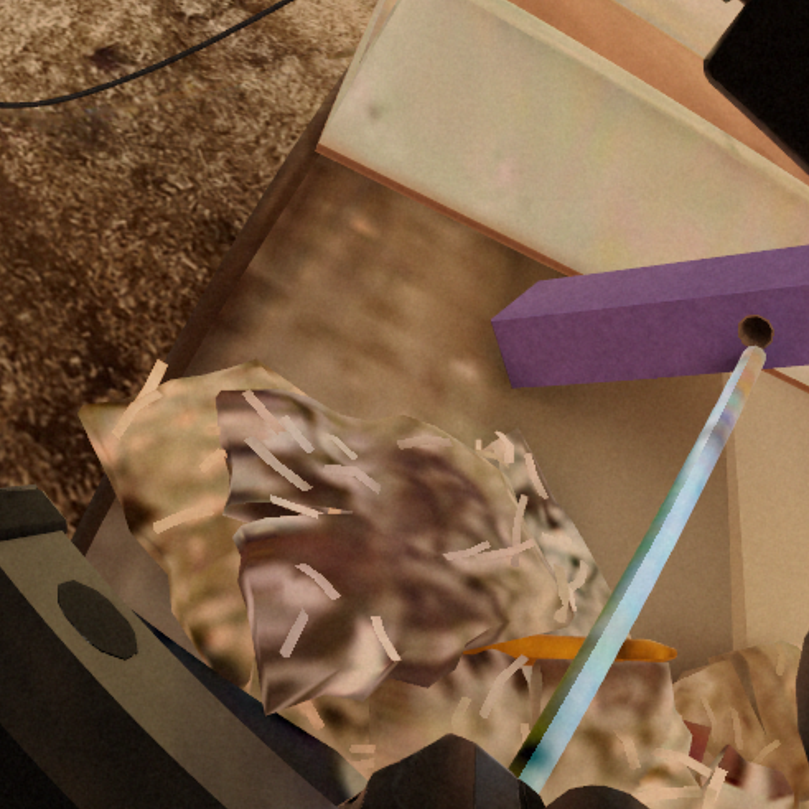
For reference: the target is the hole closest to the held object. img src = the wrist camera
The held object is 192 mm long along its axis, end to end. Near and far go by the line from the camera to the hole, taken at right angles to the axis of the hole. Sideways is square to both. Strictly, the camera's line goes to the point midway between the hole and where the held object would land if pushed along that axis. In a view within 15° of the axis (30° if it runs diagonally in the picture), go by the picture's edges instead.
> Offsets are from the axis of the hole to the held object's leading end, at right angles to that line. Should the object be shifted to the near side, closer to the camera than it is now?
Yes
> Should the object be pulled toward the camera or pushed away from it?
pulled
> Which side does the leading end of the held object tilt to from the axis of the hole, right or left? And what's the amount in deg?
0 deg
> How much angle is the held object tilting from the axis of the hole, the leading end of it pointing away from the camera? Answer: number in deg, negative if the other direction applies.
+2
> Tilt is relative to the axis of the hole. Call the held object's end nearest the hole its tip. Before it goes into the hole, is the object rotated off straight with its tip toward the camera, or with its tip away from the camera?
It's rotated with its tip away from the camera.
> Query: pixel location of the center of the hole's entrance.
(755, 332)
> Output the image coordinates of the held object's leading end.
(755, 354)
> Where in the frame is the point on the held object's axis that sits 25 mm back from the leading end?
(735, 393)
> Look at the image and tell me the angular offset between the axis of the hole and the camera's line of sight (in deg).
27 deg
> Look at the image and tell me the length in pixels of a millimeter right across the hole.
3.6
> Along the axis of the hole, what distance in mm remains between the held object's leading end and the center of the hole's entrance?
1.9 mm
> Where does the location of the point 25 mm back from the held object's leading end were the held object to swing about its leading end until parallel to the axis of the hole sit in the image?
(734, 395)
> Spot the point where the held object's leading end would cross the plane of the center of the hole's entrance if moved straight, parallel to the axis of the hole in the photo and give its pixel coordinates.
(757, 351)
